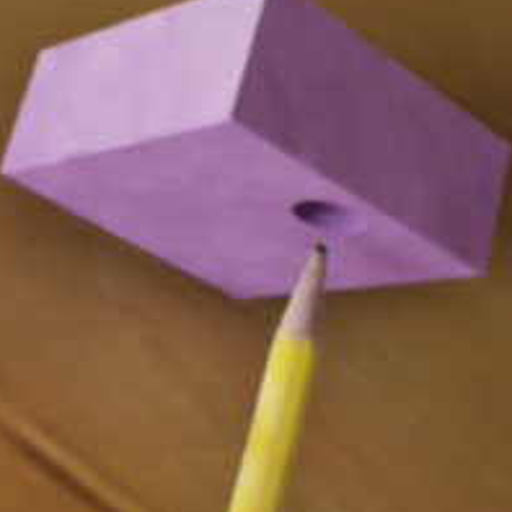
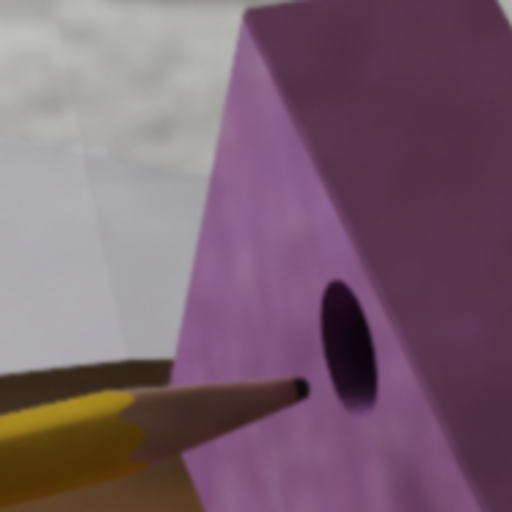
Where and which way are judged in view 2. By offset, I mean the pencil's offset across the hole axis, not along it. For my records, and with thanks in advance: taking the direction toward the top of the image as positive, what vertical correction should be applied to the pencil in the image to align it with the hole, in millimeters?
+2.3 mm
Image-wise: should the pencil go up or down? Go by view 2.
Up
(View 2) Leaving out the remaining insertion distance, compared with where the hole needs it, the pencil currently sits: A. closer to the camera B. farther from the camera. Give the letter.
B
